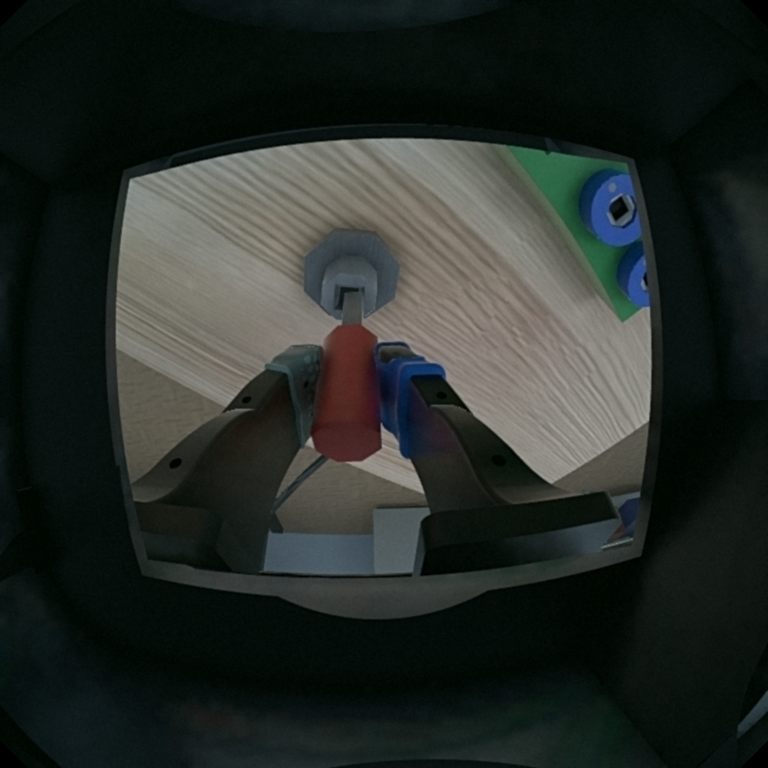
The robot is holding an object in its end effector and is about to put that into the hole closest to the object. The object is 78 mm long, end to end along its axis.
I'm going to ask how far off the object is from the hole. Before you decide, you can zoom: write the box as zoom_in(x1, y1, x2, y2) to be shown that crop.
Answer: zoom_in(300, 260, 400, 360)
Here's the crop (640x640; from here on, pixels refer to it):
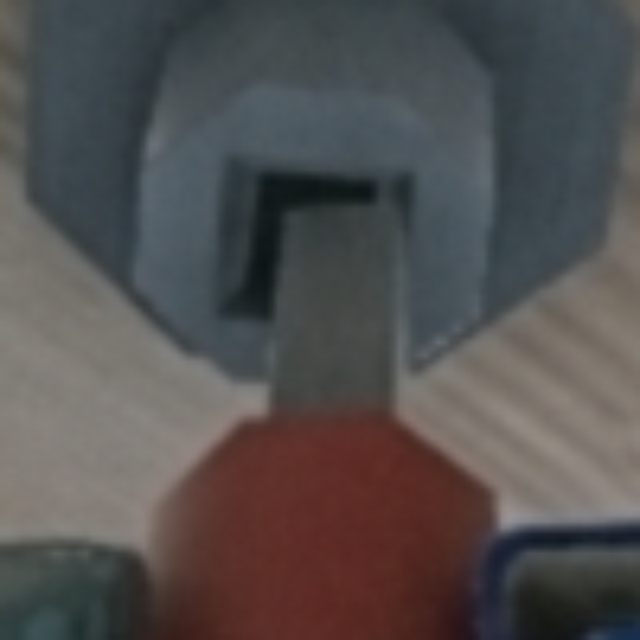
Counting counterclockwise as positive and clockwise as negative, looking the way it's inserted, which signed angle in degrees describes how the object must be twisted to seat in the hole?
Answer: -9°
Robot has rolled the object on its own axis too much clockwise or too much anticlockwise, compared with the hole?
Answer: anticlockwise
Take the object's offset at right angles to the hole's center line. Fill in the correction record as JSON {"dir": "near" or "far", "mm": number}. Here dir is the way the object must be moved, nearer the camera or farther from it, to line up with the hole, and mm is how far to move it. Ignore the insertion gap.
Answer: {"dir": "far", "mm": 1.6}
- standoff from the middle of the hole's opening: 2.0 mm
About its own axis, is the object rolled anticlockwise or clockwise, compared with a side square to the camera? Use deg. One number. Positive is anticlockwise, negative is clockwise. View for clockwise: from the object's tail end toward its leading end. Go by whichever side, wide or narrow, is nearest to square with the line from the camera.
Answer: 7
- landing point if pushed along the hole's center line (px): [349, 228]
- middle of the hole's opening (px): [311, 245]
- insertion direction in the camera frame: [-0.03, -0.68, 0.73]
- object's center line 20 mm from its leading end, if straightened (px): [336, 404]
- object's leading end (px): [348, 242]
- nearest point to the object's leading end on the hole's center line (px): [310, 259]
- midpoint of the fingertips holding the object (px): [330, 634]
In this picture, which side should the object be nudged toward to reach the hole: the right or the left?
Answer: It should be nudged toward the left.
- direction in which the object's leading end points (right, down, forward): [-0.04, -0.69, 0.73]
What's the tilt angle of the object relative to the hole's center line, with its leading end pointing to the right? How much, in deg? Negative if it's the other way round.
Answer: 0
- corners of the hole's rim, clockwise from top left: [229, 161], [407, 176], [390, 326], [219, 312]
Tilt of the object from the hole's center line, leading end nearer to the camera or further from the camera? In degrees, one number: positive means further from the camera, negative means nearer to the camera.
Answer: 0
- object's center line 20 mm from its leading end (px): [337, 405]
